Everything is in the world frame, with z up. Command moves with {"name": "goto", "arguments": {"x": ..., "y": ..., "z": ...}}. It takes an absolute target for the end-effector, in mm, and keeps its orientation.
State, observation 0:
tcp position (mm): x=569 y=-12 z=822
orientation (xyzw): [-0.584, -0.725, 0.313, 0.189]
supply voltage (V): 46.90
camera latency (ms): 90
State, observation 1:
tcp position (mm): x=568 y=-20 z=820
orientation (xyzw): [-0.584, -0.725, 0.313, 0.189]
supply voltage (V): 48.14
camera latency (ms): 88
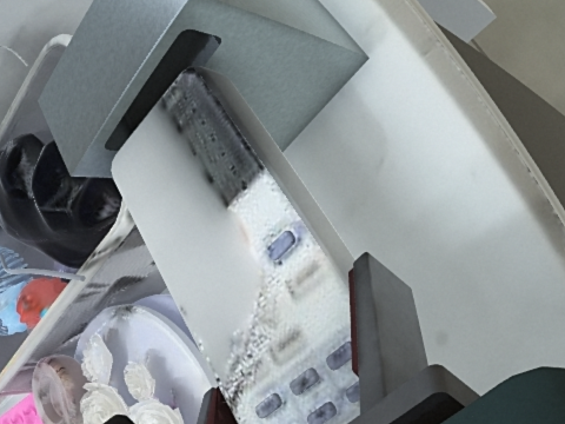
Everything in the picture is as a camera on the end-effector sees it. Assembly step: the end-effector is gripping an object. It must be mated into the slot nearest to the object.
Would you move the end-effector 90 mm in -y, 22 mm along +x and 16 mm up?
{"name": "goto", "arguments": {"x": 590, "y": -110, "z": 836}}
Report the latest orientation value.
[-0.584, -0.725, 0.313, 0.189]
